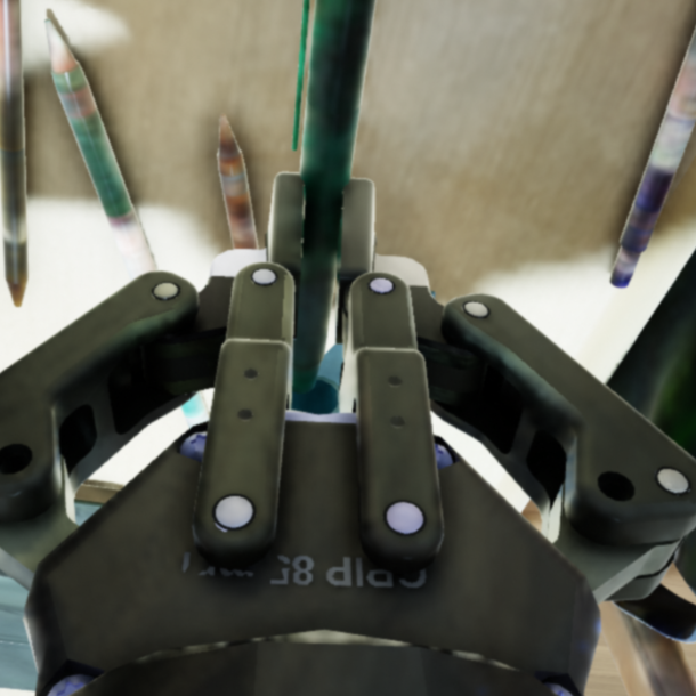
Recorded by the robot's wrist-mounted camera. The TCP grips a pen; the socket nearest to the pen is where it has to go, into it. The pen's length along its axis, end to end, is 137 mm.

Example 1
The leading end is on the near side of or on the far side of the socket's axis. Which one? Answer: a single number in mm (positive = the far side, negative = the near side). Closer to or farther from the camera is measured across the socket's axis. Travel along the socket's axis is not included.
4
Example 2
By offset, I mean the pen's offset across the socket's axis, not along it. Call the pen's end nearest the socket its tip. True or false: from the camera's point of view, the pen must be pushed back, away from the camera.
False
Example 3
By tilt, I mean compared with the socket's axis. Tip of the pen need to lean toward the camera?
Yes
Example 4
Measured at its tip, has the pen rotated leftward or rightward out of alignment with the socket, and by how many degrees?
Leftward, 8°
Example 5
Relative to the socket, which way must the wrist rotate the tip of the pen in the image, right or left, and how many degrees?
Right, 8 degrees
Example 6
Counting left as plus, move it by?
-2 mm
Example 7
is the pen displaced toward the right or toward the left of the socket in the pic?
toward the left
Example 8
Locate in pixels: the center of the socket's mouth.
(310, 399)
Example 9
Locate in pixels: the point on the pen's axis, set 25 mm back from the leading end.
(307, 325)
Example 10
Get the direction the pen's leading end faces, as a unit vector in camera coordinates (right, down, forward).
[-0.12, 0.66, 0.74]
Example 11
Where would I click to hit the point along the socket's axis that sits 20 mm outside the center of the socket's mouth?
(305, 351)
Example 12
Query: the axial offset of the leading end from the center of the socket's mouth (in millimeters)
4
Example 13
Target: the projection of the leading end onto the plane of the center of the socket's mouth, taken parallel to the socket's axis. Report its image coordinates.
(301, 390)
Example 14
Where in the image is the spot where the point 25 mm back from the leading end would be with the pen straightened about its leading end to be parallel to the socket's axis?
(294, 319)
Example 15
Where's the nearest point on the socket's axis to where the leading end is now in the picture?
(309, 391)
